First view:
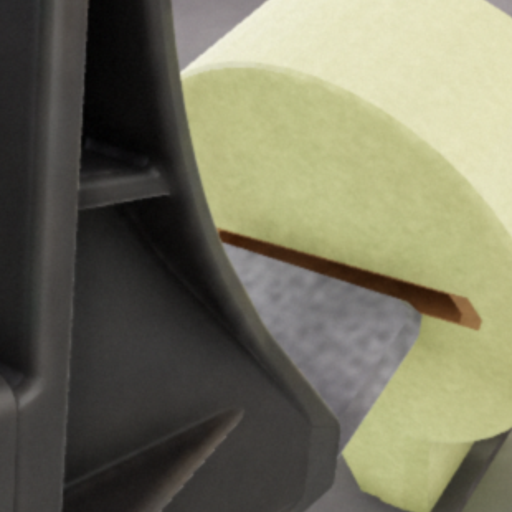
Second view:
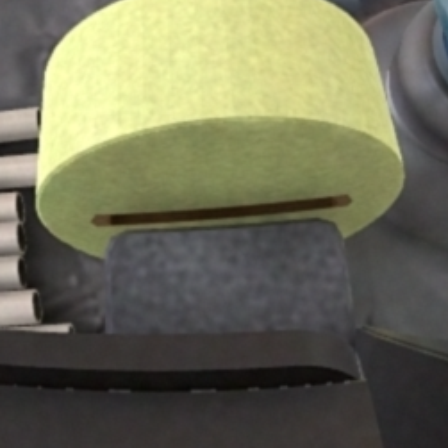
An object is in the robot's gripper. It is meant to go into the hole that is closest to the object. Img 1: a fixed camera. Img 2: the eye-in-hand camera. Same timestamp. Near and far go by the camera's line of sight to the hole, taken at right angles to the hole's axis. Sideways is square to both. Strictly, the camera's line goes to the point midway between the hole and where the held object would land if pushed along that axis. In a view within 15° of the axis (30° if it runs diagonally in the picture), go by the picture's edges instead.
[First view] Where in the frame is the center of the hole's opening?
(326, 272)
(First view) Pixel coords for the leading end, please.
(302, 267)
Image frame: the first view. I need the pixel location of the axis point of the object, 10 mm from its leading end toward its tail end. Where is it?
(273, 304)
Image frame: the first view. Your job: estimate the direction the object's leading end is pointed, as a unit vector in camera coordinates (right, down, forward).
[0.51, -0.66, 0.56]
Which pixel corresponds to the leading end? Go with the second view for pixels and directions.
(223, 224)
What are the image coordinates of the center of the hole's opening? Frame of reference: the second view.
(222, 213)
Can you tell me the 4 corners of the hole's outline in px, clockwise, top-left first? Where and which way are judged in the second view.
(104, 215), (340, 196), (336, 206), (108, 225)
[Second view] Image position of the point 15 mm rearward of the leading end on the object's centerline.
(227, 281)
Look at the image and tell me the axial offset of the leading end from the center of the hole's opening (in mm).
5.9 mm
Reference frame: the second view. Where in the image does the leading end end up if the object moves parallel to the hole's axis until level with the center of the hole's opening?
(221, 203)
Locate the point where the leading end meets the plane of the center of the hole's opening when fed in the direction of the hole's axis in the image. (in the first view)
(319, 248)
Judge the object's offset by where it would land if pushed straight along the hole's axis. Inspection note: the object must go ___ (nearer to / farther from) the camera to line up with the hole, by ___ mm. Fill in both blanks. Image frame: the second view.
Farther from, 6.2 mm
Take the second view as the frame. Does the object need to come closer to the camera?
No.
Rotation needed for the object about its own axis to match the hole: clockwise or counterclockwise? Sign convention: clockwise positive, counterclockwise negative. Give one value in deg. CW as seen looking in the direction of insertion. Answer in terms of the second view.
-1
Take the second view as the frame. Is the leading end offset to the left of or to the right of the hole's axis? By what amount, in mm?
Left, 0.1 mm
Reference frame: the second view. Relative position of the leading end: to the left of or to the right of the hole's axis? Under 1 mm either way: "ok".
ok
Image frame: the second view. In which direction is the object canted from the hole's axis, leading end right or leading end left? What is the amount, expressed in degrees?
Right, 1°
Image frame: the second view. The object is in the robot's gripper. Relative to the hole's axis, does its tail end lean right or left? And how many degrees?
Left, 1°
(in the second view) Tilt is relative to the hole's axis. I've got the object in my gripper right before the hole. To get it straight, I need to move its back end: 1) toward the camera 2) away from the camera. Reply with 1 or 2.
1
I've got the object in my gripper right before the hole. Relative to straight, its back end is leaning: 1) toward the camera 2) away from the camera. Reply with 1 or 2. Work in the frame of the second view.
2
